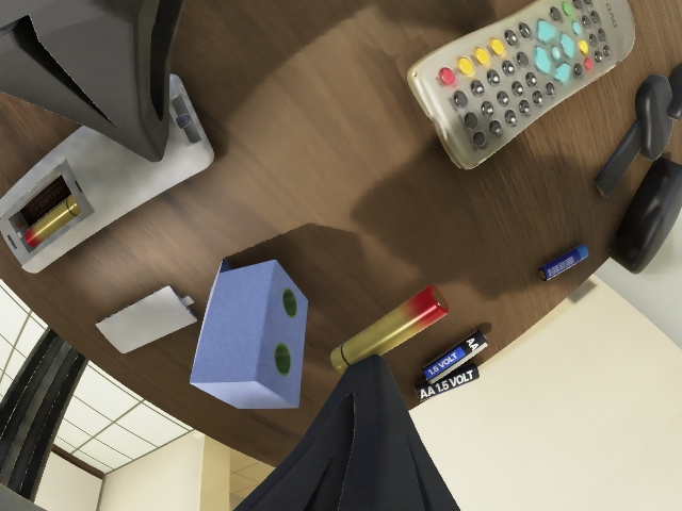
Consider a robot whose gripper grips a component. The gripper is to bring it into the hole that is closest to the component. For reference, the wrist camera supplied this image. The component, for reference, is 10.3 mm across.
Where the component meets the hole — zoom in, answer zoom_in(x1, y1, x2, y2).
zoom_in(250, 260, 460, 470)
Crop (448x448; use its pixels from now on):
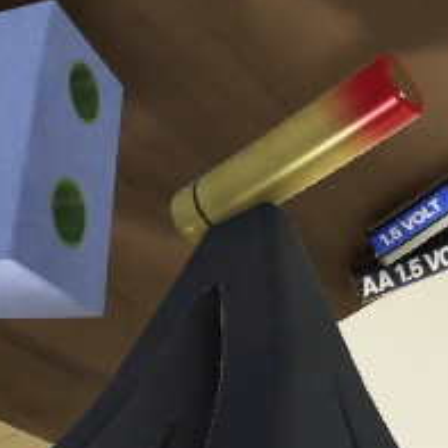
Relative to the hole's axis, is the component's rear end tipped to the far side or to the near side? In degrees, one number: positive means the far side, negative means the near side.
-21
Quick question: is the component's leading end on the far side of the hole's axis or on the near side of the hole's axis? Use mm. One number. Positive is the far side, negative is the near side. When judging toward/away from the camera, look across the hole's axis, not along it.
1.1
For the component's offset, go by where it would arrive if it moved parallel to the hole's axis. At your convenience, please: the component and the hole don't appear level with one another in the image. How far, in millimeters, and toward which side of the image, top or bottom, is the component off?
Toward the bottom, 3.7 mm
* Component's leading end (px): (189, 220)
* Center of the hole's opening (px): (69, 212)
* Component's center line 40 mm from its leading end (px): (380, 98)
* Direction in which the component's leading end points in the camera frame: [-0.68, 0.59, 0.45]
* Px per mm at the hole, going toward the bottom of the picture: 5.5
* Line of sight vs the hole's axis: 61°
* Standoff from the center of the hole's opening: 22.0 mm
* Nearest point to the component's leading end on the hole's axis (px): (184, 199)
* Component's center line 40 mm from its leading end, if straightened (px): (428, 182)
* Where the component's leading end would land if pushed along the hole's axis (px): (74, 232)
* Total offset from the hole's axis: 3.9 mm
